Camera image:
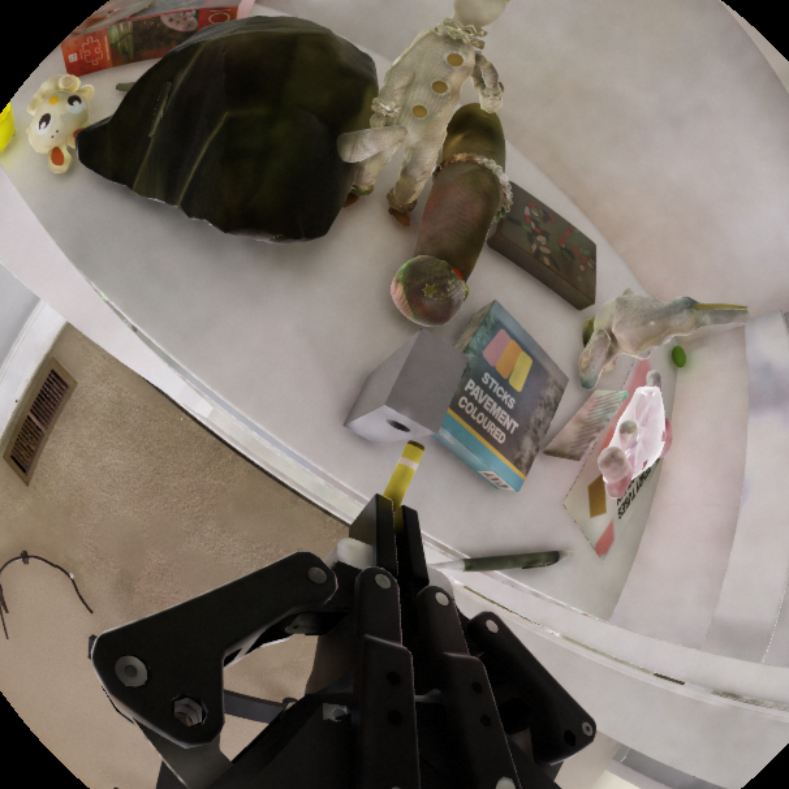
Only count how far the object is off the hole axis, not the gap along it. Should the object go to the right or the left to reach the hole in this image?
The left

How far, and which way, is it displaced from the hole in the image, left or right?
10.2 mm right
